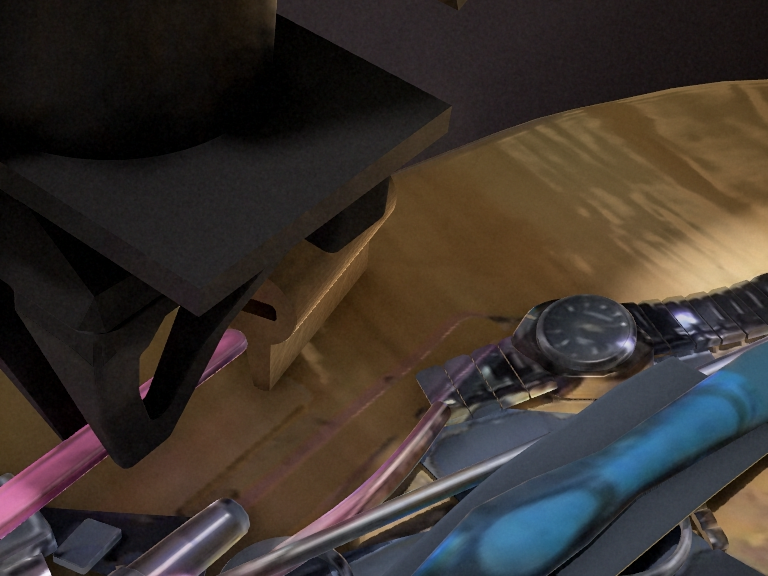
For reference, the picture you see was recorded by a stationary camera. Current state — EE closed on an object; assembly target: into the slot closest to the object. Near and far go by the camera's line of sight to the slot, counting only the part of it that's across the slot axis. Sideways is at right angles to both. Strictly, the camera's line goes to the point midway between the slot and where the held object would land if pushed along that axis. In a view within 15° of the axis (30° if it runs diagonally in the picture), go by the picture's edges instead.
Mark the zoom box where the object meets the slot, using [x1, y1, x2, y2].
[200, 260, 310, 370]
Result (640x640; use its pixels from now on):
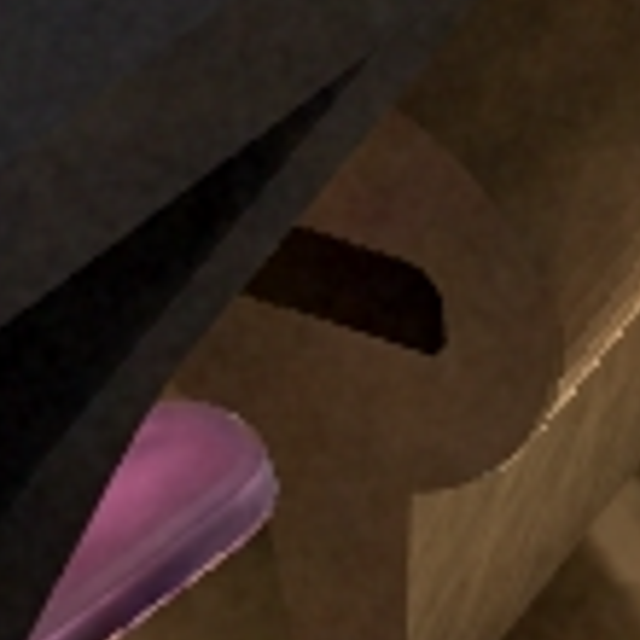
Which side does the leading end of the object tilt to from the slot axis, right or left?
Right
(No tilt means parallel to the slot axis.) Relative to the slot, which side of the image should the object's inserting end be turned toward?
Left
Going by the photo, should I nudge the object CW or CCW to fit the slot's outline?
Nudge it 13° CW.
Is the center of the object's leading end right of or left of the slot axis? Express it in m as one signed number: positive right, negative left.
+0.002
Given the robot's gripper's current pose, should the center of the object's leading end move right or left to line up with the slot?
Left
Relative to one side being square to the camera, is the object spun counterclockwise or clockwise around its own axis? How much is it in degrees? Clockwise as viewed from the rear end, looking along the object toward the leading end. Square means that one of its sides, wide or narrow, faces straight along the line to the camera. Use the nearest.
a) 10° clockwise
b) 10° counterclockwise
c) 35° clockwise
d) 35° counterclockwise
c
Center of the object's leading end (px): (228, 426)
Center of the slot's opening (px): (309, 272)
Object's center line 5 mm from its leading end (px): (145, 486)
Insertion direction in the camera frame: [0.44, -0.57, 0.70]
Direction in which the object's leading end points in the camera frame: [0.60, -0.46, 0.65]
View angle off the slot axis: 49°
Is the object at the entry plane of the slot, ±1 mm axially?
No
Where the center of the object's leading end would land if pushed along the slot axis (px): (347, 287)
